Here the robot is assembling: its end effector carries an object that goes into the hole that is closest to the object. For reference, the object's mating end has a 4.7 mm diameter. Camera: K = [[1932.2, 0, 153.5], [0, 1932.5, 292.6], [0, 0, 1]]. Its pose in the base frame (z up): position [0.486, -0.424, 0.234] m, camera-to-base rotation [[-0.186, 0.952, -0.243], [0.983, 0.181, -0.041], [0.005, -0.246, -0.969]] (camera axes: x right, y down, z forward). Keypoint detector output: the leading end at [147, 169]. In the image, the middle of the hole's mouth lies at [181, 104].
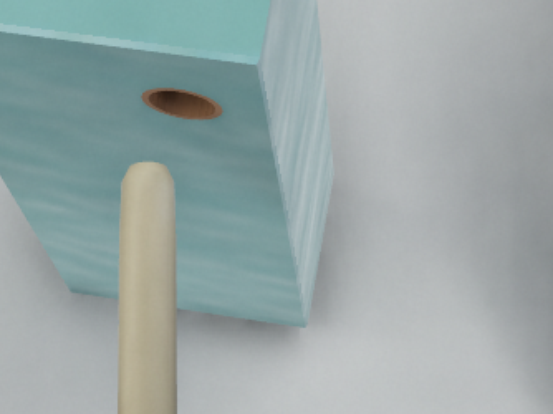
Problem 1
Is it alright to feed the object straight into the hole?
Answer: No. Tilt the object's rear end 10.3° to the left and 5.0° away from the viewer, pivoting on its leading end. Move the object 2 mm to the right and 3 mm away from the viewer. Then push it straight in.
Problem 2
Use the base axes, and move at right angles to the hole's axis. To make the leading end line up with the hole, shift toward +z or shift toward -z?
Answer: -z
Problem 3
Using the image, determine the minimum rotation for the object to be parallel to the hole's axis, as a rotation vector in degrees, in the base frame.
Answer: [0, 4, -11]
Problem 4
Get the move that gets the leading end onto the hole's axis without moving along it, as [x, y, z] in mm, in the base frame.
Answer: [0.0, 1.6, -2.8]
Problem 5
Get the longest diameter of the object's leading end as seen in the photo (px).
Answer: 53 px
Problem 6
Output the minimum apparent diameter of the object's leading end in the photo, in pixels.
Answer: 20 px
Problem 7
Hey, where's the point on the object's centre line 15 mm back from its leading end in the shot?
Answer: [147, 339]
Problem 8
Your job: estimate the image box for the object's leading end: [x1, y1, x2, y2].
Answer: [121, 159, 174, 179]
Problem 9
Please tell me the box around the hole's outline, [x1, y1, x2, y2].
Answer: [148, 90, 215, 117]
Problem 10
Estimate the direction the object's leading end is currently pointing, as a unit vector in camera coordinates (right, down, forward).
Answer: [0.00, -0.95, 0.32]
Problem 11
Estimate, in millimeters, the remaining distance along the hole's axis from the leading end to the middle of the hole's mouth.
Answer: 7 mm
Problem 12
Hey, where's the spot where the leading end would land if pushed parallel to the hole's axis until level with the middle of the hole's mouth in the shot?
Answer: [163, 89]
